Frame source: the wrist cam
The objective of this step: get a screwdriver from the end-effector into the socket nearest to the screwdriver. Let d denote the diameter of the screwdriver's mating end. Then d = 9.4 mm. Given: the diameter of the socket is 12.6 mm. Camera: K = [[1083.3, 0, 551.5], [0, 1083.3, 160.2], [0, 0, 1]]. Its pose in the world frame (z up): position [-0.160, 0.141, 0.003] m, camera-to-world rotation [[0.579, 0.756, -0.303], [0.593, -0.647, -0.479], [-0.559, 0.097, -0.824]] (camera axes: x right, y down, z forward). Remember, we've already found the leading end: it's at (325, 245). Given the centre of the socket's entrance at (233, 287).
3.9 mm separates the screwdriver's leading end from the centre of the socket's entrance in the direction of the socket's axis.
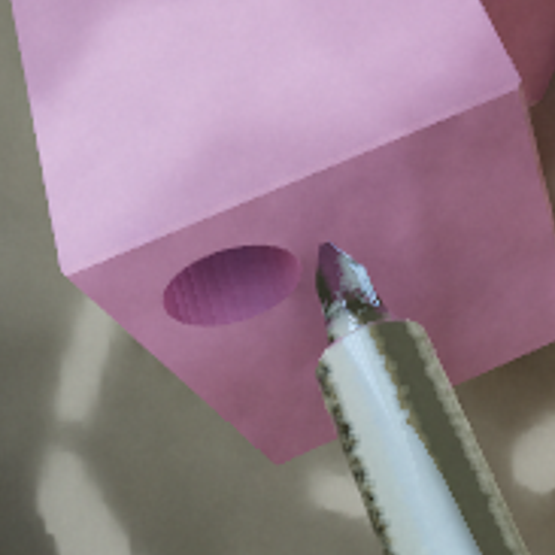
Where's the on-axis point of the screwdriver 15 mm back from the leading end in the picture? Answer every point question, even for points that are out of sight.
(386, 391)
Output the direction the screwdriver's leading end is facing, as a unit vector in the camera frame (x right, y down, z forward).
[-0.44, -0.72, 0.53]
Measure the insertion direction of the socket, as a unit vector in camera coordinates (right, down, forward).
[-0.39, -0.75, 0.53]
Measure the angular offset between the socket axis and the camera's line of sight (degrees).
58°
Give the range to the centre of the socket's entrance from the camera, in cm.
10.4 cm
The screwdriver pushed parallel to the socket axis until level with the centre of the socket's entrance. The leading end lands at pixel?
(312, 210)
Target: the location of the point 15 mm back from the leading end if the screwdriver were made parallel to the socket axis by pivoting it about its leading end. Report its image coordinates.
(378, 396)
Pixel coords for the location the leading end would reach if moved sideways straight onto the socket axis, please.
(244, 322)
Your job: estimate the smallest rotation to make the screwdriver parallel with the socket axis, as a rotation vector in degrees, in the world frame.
[1, -2, -3]
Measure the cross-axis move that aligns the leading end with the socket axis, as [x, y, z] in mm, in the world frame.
[-0.5, -11.6, 1.8]
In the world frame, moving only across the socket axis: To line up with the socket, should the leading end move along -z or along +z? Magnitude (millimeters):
+z, 1.8 mm
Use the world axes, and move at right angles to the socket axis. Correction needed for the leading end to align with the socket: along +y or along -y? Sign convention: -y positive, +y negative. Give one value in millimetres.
11.6
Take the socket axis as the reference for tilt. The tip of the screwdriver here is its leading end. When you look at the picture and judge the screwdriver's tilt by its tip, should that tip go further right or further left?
The tip should go further right.
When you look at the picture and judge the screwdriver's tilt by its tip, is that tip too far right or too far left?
The tip is too far left.
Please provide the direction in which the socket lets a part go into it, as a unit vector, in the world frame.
[-0.96, 0.00, -0.29]
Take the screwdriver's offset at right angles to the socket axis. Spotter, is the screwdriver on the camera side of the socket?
Yes
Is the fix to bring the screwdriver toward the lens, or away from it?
Away from the lens, 8.0 mm.
